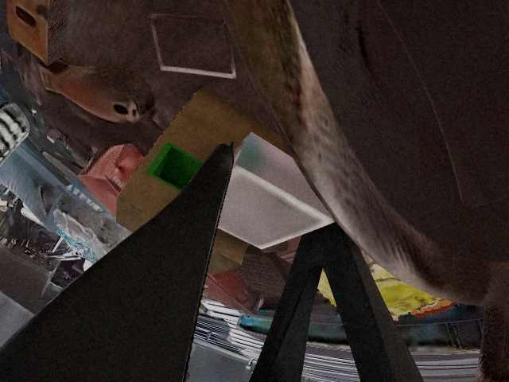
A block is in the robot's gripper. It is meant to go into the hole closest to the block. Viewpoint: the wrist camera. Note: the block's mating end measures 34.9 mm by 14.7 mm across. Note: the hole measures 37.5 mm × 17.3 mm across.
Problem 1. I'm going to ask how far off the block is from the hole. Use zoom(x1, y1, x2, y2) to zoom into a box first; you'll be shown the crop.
zoom(110, 100, 330, 320)
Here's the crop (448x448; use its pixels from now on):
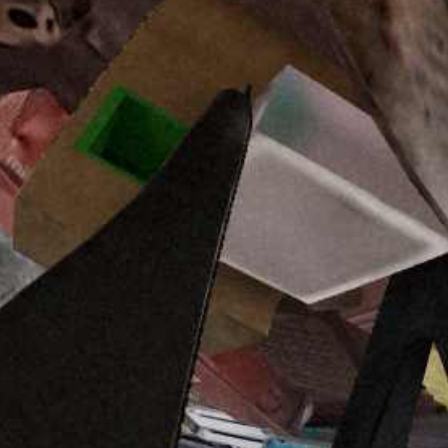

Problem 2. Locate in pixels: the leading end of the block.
[247, 243]

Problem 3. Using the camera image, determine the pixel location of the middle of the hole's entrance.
[180, 165]

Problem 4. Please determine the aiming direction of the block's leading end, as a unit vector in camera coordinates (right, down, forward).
[-0.49, 0.36, 0.79]

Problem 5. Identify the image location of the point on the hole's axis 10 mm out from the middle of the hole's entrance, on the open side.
[194, 144]

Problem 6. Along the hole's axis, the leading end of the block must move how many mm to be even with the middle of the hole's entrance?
6.1 mm

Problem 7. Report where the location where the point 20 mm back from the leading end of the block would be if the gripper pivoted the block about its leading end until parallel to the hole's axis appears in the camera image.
[293, 208]

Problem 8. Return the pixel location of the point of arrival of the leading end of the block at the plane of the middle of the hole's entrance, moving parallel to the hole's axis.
[236, 251]

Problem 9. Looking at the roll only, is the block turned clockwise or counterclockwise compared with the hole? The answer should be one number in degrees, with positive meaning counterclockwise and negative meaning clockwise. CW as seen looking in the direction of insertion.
-1

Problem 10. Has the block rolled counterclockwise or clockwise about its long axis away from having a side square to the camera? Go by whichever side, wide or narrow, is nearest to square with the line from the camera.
Counterclockwise

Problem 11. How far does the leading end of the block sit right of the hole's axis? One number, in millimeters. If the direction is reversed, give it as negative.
14.3

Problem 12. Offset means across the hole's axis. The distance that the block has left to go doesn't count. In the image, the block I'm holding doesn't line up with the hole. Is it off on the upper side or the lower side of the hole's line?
lower

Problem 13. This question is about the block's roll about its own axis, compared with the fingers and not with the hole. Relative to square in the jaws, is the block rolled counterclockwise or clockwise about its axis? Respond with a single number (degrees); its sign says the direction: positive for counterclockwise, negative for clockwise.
-4

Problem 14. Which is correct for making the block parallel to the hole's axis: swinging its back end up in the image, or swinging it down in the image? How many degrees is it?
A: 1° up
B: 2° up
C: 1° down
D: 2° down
B

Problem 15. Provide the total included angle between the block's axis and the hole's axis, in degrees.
2
